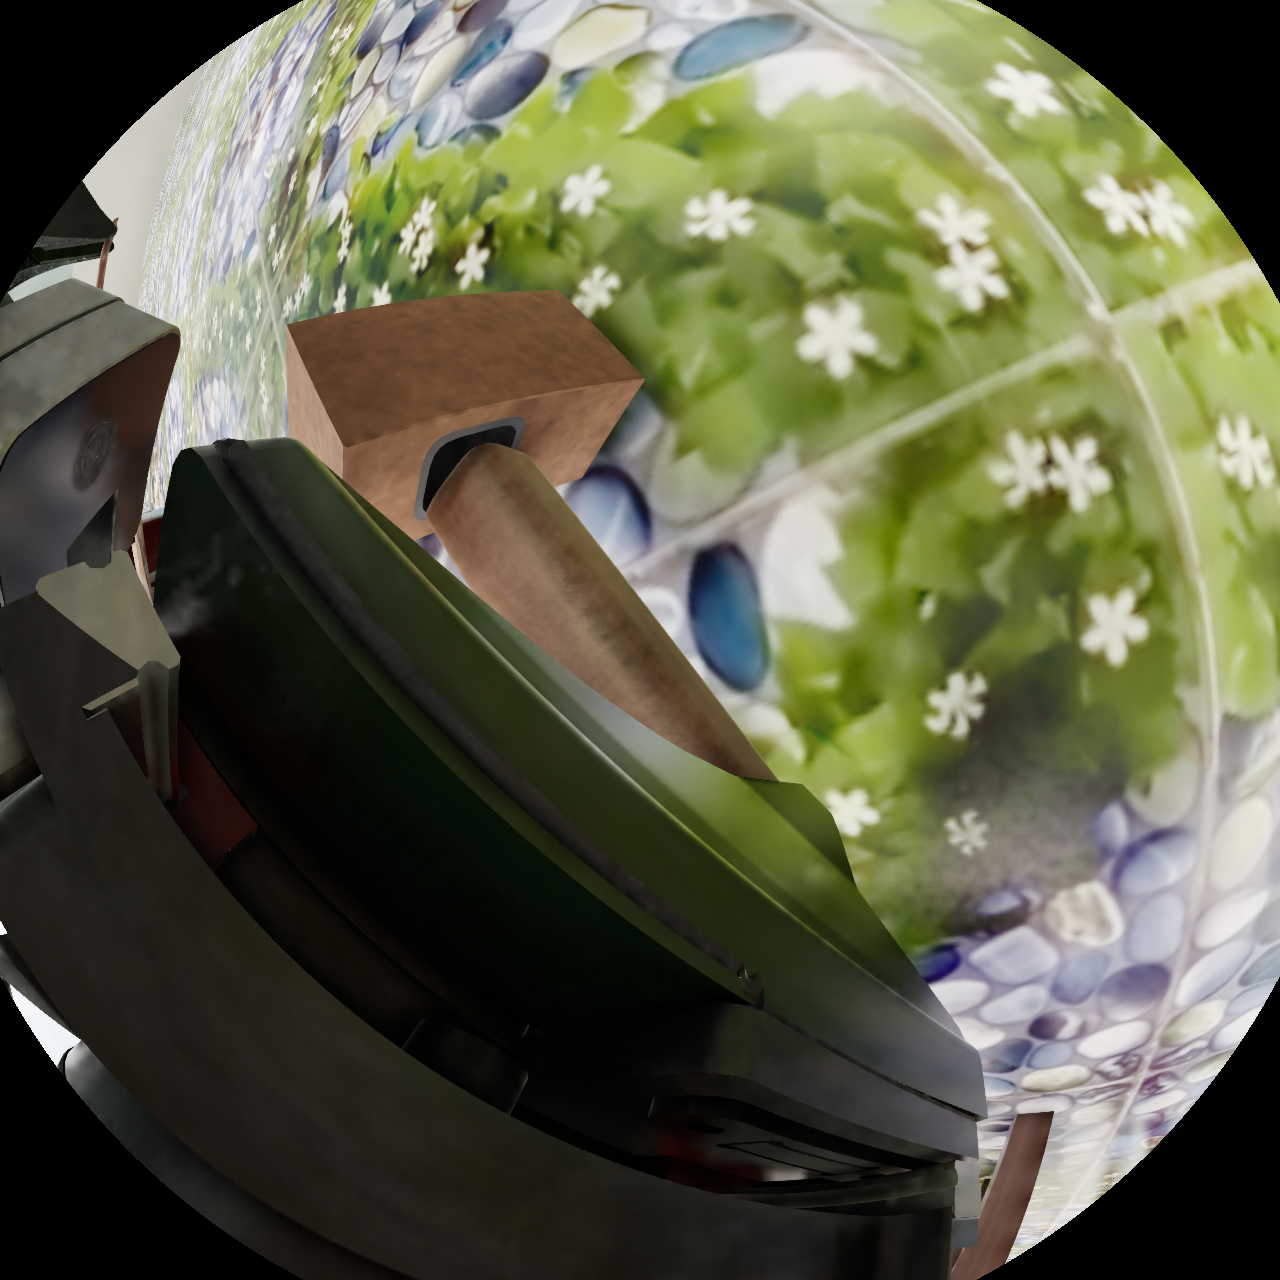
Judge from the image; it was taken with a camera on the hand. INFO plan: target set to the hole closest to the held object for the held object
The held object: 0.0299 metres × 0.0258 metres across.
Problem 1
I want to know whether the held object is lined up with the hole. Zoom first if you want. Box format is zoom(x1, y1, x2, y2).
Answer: zoom(330, 320, 760, 750)
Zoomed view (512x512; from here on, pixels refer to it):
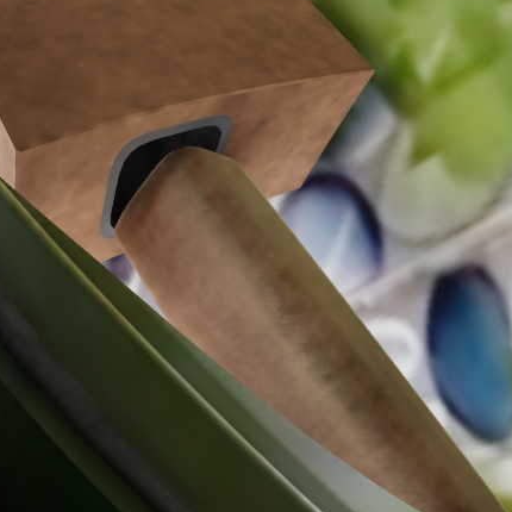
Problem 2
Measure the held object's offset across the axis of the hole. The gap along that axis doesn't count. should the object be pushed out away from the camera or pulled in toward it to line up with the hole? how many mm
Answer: pulled in toward the camera, 4.2 mm
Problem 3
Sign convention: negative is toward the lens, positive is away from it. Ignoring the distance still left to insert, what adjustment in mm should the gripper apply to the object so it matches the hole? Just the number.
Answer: -4.2
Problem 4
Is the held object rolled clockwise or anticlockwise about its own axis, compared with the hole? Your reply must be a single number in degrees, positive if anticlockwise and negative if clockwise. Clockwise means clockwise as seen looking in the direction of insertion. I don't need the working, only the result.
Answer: -31
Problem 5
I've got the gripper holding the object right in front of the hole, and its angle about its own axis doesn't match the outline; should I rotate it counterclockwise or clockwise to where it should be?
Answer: Rotate it 31° counterclockwise.
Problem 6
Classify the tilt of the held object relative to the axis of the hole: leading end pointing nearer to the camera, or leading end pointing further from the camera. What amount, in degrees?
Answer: Further, 7°
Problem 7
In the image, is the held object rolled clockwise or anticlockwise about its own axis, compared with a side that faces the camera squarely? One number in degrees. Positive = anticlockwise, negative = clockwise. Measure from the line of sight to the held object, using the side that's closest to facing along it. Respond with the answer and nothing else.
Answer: 27
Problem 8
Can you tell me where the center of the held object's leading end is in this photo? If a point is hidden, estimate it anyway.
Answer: (171, 191)
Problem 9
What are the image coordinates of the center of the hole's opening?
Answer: (164, 178)
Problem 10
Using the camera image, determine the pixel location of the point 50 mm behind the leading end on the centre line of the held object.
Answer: (286, 353)
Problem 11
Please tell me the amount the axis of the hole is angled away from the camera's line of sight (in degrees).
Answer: 60°
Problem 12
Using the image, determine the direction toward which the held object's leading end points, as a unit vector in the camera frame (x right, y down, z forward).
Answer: [-0.59, -0.79, 0.17]
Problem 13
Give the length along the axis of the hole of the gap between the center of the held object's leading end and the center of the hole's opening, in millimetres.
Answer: 1.8 mm
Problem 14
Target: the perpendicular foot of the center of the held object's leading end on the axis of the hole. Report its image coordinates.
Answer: (167, 184)
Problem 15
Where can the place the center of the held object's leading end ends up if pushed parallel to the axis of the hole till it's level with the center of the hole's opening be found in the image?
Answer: (168, 186)
